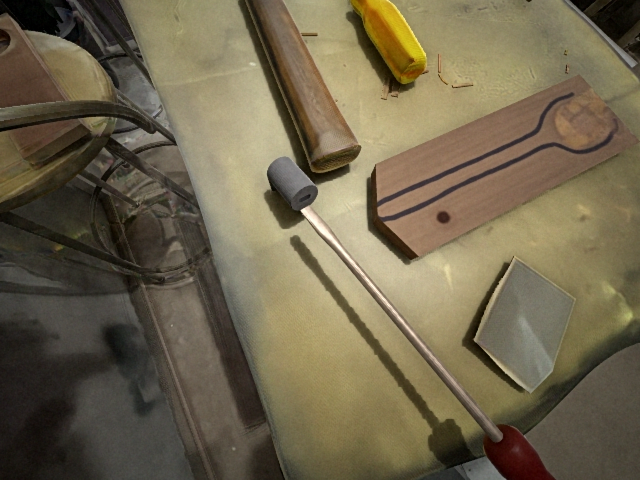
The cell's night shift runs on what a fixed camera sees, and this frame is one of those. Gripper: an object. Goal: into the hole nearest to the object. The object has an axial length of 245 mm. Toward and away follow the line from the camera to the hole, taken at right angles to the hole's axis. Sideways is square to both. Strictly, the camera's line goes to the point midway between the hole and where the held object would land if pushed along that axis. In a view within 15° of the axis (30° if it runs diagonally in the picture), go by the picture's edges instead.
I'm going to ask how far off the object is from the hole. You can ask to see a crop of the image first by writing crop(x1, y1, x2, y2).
crop(250, 150, 350, 250)
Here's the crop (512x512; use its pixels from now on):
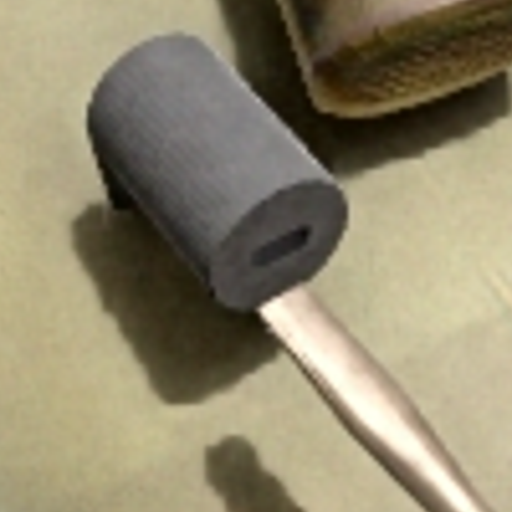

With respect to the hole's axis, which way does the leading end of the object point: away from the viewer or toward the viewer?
toward

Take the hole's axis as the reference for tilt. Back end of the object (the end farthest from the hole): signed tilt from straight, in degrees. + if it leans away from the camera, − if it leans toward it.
11°

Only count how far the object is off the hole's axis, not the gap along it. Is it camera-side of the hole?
Yes.

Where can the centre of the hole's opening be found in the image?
[281, 247]

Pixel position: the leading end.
[281, 298]

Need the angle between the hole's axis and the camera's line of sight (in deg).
56 degrees

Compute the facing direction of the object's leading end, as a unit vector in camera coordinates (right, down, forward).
[-0.62, -0.75, 0.23]

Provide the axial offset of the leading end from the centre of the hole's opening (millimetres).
9.7 mm

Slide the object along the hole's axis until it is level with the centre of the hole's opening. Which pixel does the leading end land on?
[237, 246]

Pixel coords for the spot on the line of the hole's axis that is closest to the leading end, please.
[324, 297]
